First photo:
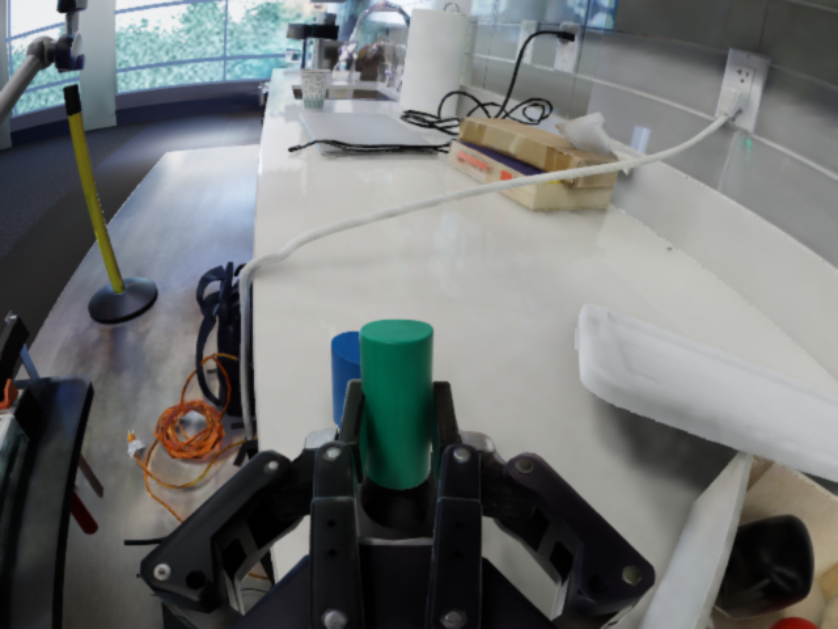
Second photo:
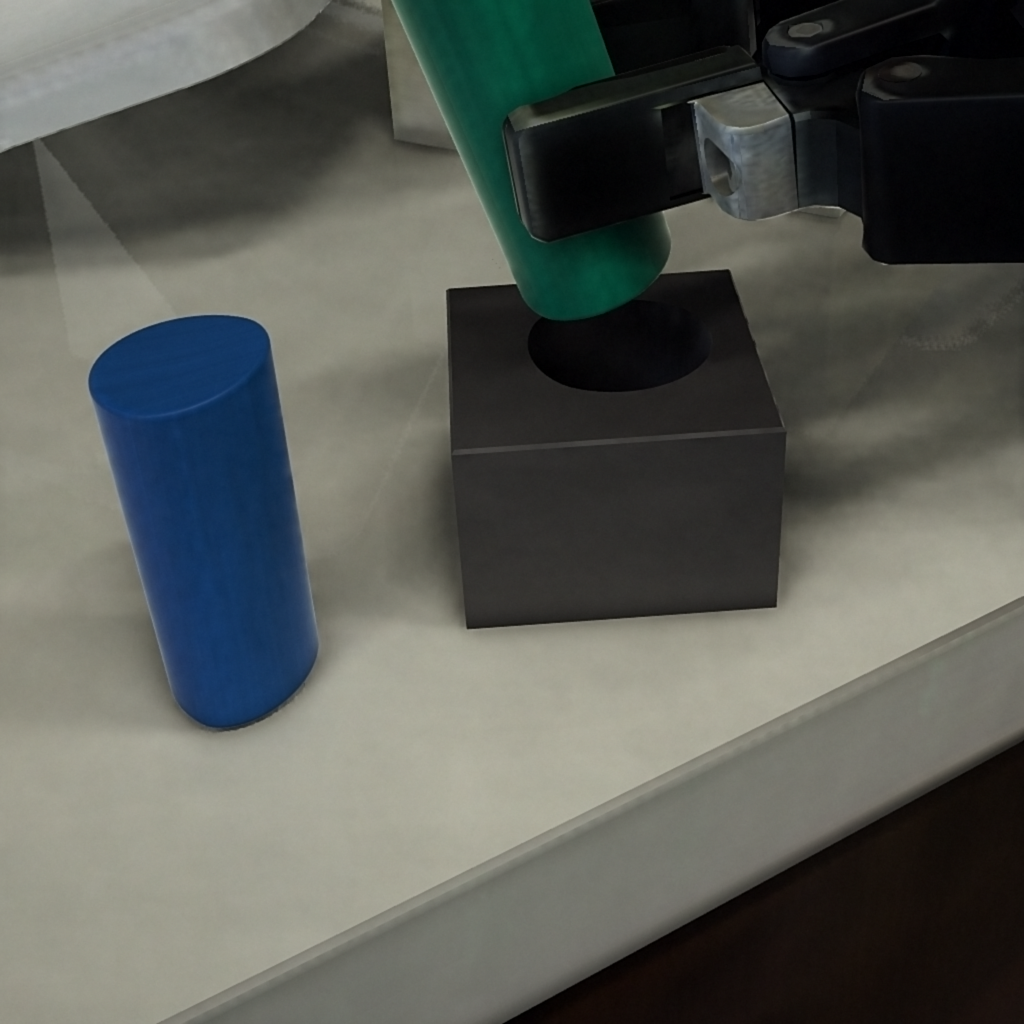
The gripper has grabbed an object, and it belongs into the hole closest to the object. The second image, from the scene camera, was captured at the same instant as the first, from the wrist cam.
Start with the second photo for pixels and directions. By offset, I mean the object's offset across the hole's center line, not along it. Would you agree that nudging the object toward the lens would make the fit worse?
Yes

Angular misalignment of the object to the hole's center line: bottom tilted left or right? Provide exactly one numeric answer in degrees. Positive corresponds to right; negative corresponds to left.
16

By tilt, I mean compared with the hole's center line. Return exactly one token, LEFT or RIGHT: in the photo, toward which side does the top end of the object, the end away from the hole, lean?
LEFT

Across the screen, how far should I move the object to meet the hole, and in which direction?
3.8 mm to the right

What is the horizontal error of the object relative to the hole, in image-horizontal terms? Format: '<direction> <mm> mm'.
left 3.8 mm

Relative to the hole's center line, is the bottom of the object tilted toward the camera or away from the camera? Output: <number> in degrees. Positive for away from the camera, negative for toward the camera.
11

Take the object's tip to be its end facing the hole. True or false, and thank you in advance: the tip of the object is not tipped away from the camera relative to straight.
False
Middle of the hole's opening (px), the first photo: (397, 496)
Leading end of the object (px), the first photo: (398, 469)
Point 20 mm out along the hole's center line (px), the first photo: (400, 472)
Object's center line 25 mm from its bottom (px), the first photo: (398, 419)
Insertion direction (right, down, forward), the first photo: [-0.11, 0.81, 0.57]
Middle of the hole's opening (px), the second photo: (617, 342)
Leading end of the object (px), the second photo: (594, 266)
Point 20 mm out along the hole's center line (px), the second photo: (616, 238)
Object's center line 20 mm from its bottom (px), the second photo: (556, 171)
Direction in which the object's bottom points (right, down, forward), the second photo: [0.34, 0.66, 0.68]
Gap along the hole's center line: 15.8 mm
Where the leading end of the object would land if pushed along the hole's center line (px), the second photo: (596, 347)
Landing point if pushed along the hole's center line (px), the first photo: (396, 489)
